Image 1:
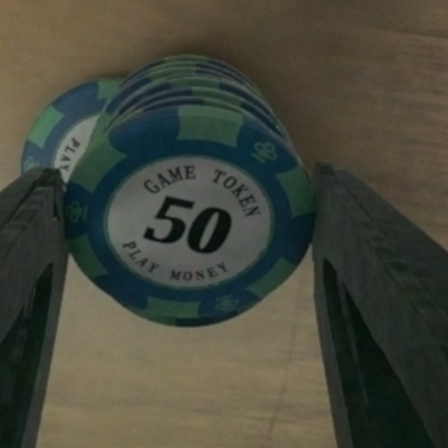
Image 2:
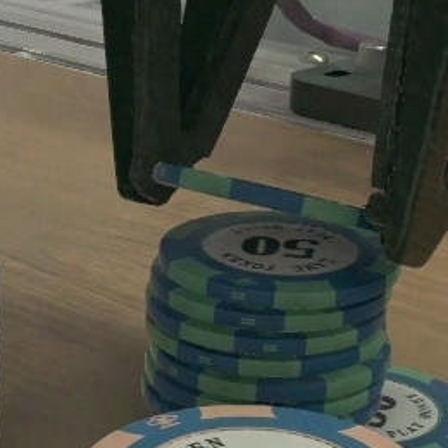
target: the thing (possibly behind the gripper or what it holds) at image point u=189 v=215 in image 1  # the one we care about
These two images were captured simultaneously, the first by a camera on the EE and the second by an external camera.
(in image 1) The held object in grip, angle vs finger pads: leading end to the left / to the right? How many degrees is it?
Left, 1 degree

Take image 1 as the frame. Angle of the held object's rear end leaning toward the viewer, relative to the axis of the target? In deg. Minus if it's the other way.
-20

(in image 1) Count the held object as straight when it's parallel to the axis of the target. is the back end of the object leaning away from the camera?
yes

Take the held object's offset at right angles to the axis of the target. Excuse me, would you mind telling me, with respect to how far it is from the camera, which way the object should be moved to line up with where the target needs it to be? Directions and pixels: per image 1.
Farther from the camera

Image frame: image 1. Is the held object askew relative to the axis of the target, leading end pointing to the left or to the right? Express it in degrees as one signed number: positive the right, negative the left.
0
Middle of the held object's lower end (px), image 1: [189, 210]
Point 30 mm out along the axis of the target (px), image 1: [191, 319]
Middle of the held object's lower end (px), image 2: [274, 209]
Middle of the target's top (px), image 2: [281, 245]
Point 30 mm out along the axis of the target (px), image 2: [294, 66]
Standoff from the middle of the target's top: 7.2 mm
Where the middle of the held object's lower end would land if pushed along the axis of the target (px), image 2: [271, 252]
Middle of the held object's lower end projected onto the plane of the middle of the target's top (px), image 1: [189, 193]

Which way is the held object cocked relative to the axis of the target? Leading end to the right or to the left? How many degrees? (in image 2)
Left, 9 degrees

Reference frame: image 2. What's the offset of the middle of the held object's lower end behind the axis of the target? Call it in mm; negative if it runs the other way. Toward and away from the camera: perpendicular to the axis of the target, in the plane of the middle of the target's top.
-3.4

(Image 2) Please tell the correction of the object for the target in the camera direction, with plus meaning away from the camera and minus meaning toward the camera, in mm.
+3.4 mm
